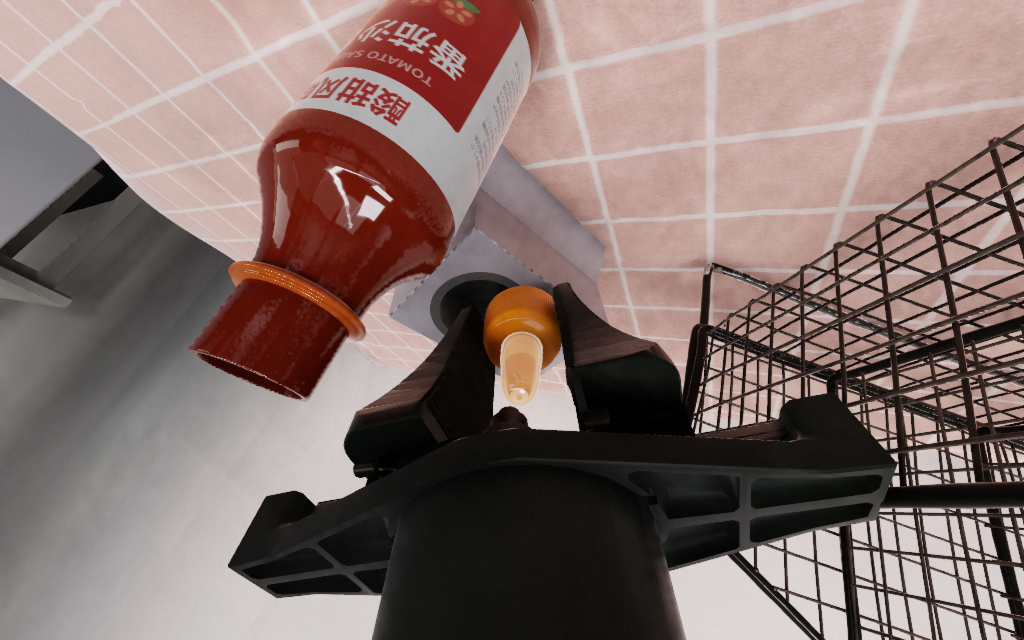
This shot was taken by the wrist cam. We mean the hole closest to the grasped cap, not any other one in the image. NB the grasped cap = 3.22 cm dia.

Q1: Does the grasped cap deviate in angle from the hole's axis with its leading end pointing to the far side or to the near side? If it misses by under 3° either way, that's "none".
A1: far side
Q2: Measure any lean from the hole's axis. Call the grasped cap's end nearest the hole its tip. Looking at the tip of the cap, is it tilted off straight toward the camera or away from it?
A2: Away
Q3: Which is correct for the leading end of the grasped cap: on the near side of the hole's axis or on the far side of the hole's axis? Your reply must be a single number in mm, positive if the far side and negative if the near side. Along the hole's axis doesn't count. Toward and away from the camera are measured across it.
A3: -3.2
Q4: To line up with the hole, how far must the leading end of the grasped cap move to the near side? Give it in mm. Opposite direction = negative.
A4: -3.2
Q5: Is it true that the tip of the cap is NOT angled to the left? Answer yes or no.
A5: yes
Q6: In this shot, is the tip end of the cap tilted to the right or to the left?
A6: It's tilted to the right.
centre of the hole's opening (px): (481, 312)
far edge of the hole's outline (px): (483, 340)
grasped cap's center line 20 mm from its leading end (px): (523, 346)
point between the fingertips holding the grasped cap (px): (521, 318)
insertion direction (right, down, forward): [-0.04, -0.69, 0.72]
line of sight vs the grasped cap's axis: 30°
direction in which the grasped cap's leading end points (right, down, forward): [0.03, -0.50, 0.87]
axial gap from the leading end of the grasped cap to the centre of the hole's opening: 9.1 mm
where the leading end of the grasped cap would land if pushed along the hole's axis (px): (522, 305)
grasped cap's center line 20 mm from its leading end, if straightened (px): (526, 356)
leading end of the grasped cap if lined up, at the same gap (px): (481, 327)
